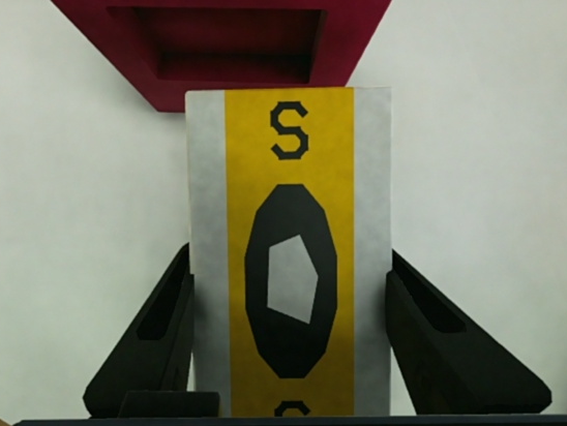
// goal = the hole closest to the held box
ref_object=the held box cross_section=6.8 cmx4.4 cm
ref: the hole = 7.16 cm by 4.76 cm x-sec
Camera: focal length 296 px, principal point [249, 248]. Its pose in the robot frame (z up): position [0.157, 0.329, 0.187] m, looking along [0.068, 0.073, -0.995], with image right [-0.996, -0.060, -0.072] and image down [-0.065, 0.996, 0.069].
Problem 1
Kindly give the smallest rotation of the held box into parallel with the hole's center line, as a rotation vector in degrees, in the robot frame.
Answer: [-1, 0, -5]
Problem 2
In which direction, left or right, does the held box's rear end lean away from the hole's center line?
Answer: Right
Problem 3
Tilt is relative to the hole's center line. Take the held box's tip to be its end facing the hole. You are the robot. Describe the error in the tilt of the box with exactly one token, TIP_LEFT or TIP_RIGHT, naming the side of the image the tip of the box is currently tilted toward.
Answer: TIP_LEFT
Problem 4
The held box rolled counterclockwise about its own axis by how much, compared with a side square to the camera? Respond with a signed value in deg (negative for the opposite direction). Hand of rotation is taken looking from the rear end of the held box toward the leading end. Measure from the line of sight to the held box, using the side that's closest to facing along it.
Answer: -5.8
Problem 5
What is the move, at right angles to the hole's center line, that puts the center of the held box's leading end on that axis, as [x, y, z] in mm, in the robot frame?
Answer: [24.1, 0.0, 1.4]
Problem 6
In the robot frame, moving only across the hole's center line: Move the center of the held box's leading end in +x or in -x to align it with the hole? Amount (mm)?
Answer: 24 mm +x
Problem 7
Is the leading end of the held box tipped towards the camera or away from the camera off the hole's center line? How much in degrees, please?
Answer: 1.3° away
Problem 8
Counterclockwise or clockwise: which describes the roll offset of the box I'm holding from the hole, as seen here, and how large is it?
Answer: Clockwise, 3.0°.
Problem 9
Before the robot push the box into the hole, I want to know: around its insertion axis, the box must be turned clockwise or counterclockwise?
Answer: Counterclockwise
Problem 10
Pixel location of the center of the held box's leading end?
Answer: [282, 113]
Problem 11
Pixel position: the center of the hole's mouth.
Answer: [224, 52]
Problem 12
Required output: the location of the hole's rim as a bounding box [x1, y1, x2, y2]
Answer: [102, 6, 329, 84]
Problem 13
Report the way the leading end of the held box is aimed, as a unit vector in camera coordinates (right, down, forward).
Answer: [-0.02, -1.00, -0.05]
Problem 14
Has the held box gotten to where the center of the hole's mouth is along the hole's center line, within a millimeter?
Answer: No
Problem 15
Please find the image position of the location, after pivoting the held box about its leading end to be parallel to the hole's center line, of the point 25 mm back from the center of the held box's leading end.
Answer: [278, 177]
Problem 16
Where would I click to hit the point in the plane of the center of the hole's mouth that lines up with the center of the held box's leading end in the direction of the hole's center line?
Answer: [286, 55]
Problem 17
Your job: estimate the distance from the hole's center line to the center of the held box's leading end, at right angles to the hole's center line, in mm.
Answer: 24
